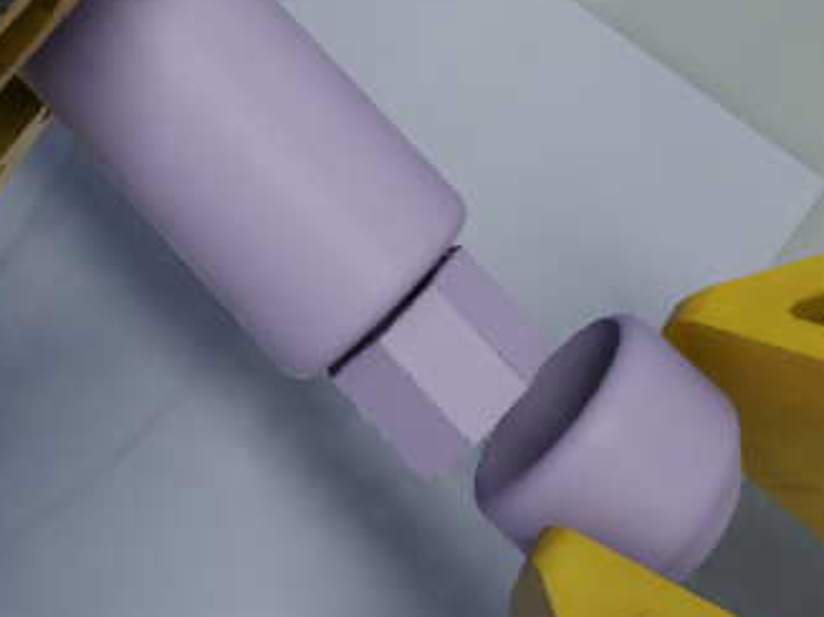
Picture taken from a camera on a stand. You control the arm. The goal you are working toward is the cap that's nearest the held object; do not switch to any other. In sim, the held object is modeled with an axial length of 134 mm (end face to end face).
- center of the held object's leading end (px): (483, 406)
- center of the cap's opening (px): (548, 401)
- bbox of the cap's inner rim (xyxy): [478, 318, 621, 489]
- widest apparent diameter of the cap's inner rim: 215 px
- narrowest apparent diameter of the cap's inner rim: 60 px
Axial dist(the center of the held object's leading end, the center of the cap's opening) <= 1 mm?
no
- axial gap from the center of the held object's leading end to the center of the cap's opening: 3.8 mm
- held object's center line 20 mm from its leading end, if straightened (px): (314, 248)
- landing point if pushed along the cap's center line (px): (516, 437)
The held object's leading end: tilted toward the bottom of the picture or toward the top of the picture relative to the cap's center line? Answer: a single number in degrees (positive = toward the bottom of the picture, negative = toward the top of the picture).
4
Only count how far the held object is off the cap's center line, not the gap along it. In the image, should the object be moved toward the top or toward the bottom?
Top
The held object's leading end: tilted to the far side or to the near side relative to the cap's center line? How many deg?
2° to the near side
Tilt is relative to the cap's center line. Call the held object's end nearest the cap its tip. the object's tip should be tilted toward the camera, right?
no
